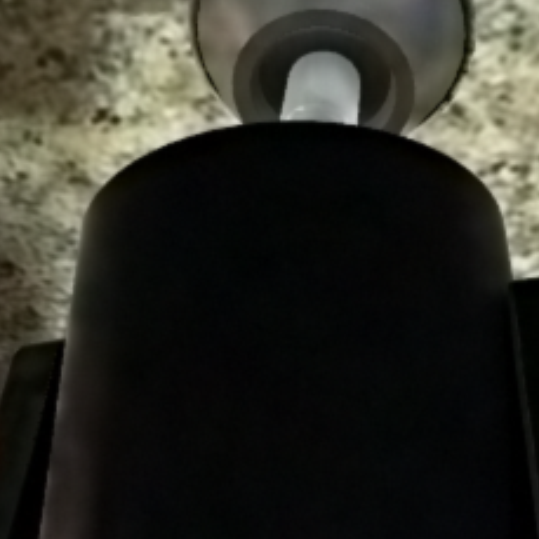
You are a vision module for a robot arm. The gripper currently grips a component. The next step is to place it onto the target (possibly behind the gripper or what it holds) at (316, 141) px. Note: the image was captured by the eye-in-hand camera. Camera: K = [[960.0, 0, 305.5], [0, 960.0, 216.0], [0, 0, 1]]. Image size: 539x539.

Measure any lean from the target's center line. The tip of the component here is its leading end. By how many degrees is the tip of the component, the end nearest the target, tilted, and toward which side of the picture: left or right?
8° to the left
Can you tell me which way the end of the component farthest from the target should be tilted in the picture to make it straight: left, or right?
Left
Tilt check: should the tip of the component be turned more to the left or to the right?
right
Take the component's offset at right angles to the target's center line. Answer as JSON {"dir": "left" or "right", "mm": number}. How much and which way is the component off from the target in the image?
{"dir": "left", "mm": 1}
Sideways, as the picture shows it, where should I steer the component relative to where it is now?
Further right
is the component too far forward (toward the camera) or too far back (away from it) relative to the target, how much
too far forward, 6 mm
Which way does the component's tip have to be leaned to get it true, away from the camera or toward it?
Away
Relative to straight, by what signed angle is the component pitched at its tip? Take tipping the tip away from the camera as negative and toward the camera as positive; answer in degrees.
+15°
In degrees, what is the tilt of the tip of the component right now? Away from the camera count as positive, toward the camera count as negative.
-15°
